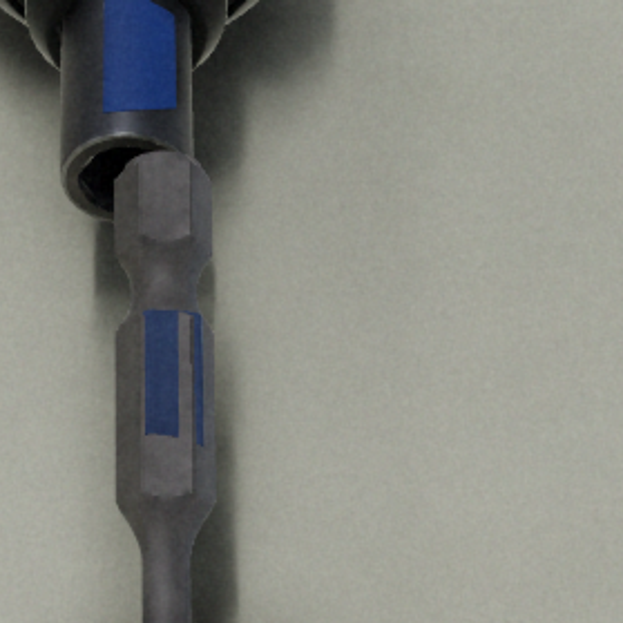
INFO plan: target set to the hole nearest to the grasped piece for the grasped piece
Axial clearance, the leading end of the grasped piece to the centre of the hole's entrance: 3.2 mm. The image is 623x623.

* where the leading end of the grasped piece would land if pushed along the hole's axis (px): (162, 133)
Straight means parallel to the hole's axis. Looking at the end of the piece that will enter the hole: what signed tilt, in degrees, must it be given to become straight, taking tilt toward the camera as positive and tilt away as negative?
-12°
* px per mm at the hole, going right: 13.0
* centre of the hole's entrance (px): (126, 181)
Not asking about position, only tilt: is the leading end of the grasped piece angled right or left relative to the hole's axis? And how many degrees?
0°
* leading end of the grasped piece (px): (163, 168)
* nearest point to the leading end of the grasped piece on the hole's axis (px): (126, 215)
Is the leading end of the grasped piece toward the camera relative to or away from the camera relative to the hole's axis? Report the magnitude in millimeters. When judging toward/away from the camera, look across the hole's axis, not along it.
5.1 mm toward
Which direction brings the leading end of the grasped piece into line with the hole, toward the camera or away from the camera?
away
